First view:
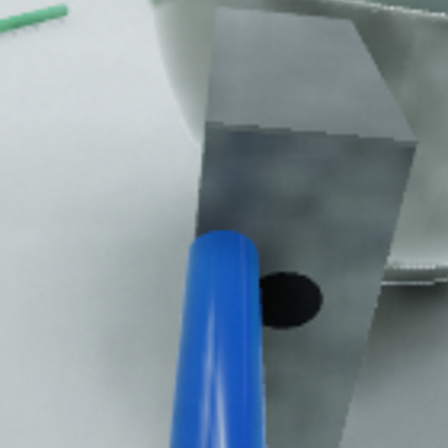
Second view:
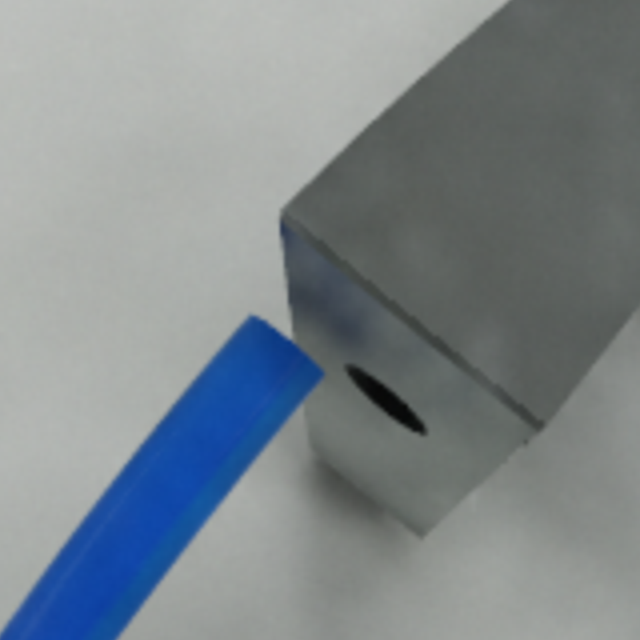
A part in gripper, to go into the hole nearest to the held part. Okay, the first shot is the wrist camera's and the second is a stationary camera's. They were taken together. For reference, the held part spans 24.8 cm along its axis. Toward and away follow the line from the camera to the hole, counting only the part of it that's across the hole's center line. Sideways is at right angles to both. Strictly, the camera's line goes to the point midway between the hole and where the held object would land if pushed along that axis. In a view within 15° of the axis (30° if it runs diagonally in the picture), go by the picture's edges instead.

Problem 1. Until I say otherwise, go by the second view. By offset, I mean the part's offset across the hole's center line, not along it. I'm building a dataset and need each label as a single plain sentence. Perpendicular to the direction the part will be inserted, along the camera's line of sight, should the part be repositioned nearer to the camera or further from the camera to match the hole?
It should be repositioned further from the camera.

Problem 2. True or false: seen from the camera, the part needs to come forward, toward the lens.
False

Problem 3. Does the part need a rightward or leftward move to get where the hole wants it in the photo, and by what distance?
Rightward, 9.5 mm

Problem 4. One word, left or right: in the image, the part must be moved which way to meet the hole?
right

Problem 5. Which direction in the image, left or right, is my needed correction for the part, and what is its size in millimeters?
Right, 9.5 mm

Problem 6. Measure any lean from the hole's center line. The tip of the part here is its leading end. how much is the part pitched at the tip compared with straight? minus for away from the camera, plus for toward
+5°

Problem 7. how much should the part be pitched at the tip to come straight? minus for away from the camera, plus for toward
-5°
